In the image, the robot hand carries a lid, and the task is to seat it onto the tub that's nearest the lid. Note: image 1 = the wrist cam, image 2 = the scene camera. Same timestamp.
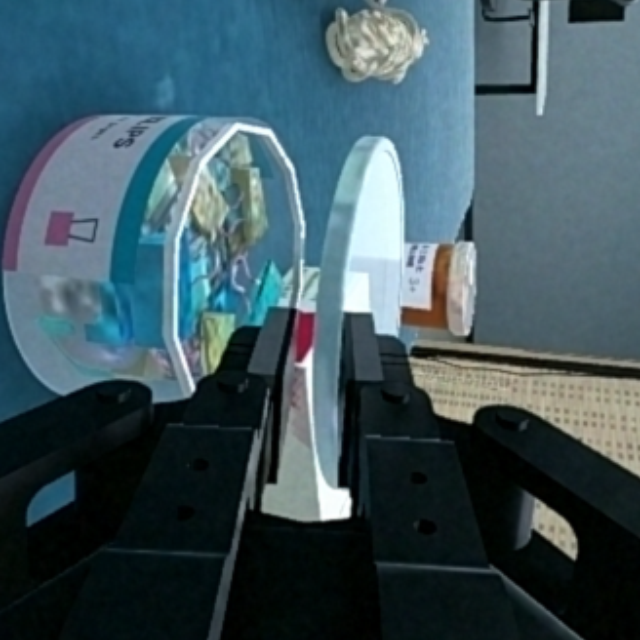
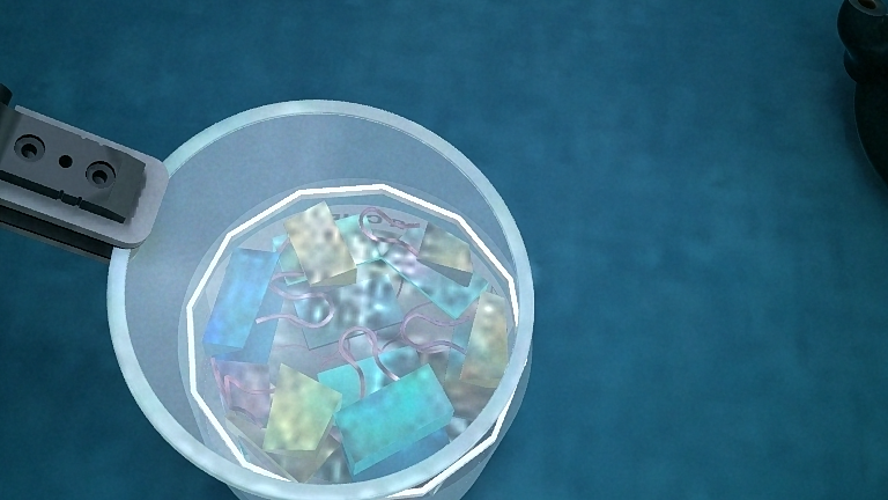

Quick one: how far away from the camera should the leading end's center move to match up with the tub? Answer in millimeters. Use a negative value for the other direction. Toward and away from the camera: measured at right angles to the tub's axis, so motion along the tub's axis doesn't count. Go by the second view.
4.5

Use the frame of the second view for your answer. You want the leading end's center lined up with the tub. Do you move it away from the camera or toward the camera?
away

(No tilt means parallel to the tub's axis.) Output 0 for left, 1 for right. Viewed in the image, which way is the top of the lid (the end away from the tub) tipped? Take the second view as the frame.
1

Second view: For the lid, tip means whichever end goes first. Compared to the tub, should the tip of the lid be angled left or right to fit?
Right.

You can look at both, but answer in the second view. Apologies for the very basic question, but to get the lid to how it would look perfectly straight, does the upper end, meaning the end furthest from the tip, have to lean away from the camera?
Yes

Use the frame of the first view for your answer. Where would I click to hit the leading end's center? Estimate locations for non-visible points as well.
(358, 307)

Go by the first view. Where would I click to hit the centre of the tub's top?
(251, 272)

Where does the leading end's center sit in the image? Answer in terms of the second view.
(326, 294)

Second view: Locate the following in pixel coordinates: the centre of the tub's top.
(356, 335)

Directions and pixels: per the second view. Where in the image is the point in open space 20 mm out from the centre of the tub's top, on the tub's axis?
(359, 308)

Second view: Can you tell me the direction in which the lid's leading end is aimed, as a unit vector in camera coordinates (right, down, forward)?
[-0.18, 0.37, 0.91]

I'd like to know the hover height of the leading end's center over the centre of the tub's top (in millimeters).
38.6

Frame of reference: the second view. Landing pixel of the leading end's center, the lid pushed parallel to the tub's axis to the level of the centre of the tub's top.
(323, 349)

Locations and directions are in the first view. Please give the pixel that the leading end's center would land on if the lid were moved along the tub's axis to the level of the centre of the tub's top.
(241, 297)

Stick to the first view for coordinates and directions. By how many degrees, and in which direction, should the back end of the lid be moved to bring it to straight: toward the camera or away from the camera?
5°, toward the camera

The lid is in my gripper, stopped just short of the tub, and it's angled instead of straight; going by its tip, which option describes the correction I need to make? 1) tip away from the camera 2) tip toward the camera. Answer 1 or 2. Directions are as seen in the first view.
1
